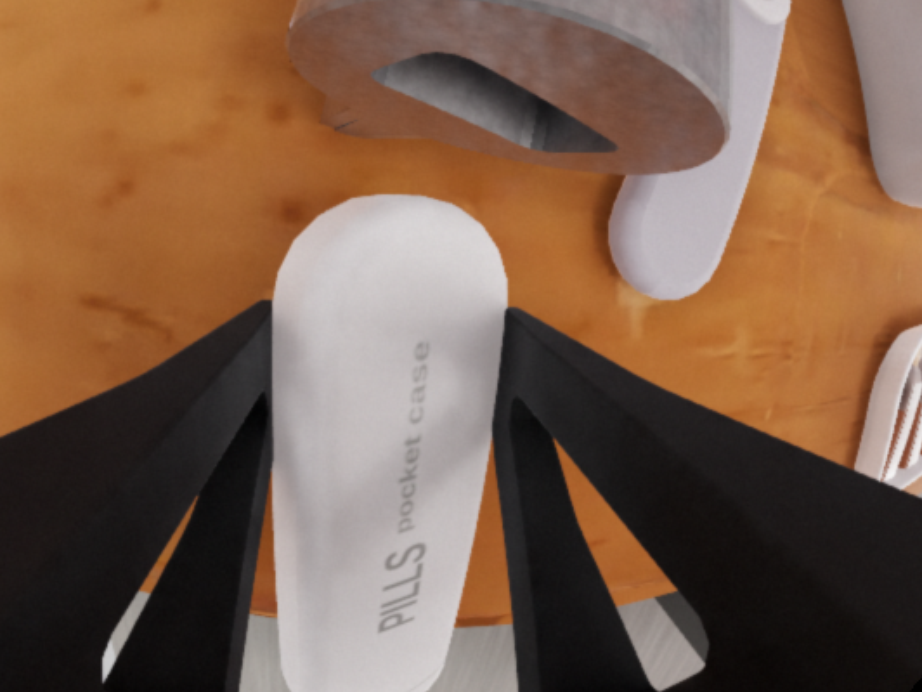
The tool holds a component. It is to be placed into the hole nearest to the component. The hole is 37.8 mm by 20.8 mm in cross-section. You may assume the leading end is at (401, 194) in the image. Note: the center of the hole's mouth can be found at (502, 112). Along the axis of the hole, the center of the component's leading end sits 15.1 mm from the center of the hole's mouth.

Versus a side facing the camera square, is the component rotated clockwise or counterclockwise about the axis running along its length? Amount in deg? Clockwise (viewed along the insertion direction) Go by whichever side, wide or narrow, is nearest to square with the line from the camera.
33° clockwise

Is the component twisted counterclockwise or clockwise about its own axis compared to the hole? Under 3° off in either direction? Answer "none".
none

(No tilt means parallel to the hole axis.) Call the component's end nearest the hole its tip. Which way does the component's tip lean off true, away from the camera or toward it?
Toward

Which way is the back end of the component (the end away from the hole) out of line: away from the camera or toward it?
Away from the camera

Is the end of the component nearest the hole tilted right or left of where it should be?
left

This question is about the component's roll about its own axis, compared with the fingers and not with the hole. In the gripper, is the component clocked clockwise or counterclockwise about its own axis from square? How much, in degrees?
29° clockwise

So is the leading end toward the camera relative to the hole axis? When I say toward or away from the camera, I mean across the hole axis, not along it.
No

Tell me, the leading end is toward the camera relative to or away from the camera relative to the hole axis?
Away

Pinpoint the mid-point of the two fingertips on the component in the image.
(388, 336)

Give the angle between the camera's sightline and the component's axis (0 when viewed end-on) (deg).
89

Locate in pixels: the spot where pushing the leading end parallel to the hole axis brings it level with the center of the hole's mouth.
(424, 98)

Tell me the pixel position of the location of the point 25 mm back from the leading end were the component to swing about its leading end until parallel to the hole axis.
(360, 357)

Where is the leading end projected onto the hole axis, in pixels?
(481, 212)
